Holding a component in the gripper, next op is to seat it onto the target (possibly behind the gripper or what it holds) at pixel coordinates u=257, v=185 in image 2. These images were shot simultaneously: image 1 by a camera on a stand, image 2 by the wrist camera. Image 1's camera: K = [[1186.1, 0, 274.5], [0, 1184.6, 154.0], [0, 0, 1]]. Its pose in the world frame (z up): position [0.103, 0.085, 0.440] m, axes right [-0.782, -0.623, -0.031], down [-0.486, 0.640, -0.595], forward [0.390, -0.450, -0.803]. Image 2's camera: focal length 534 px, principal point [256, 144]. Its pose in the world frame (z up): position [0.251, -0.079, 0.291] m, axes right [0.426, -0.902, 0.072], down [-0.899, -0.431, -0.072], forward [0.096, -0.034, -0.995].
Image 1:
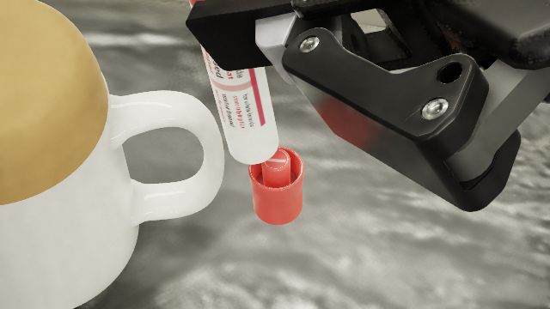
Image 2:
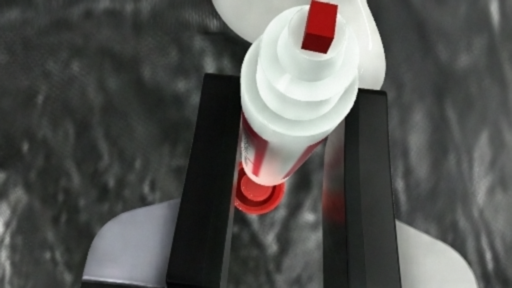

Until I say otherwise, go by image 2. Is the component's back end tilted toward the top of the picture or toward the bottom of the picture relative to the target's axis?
up
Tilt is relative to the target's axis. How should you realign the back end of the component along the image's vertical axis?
Tilt it down
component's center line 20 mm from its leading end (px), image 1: [245, 108]
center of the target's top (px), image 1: [275, 159]
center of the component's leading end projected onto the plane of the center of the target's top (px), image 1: [254, 146]
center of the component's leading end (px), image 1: [253, 144]
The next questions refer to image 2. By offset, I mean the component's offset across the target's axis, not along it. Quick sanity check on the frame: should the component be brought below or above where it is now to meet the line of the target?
Below
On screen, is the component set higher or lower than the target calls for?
higher
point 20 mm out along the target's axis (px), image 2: [262, 185]
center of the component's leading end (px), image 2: [269, 158]
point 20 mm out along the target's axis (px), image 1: [273, 122]
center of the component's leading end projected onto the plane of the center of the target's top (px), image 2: [268, 159]
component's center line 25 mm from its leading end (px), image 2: [273, 147]
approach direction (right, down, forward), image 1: [0.03, 0.60, 0.80]
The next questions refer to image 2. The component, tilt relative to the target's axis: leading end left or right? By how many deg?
3 degrees right
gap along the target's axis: 1.3 mm
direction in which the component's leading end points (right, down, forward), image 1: [0.12, 0.57, 0.81]
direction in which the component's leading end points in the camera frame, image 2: [-0.02, 0.15, 0.99]
